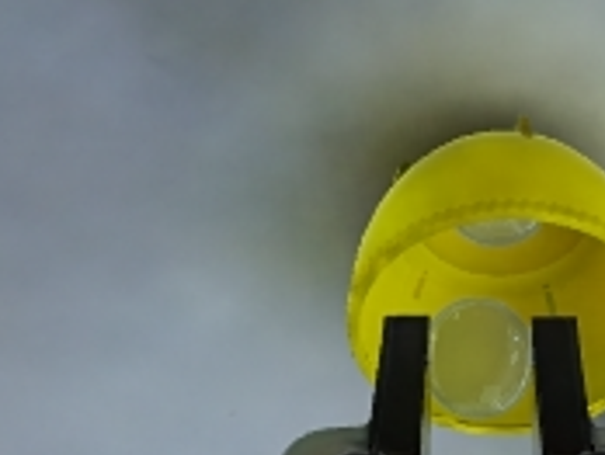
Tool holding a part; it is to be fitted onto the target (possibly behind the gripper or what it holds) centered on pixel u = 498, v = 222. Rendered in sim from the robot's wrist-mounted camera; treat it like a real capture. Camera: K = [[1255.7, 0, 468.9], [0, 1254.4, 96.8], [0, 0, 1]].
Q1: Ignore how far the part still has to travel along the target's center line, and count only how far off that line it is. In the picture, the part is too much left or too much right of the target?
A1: Too much left
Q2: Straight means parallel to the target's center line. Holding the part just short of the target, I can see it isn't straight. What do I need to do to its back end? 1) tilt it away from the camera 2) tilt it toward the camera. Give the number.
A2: 1
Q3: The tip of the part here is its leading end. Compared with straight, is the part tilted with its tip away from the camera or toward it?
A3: It's tilted with its tip away from the camera.
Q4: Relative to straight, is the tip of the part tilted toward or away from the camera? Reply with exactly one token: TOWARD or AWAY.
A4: AWAY
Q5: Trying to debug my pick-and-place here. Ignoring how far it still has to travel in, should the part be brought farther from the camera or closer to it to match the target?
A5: Farther
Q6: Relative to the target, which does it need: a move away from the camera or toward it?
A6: away
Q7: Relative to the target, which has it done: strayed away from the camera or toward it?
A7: toward
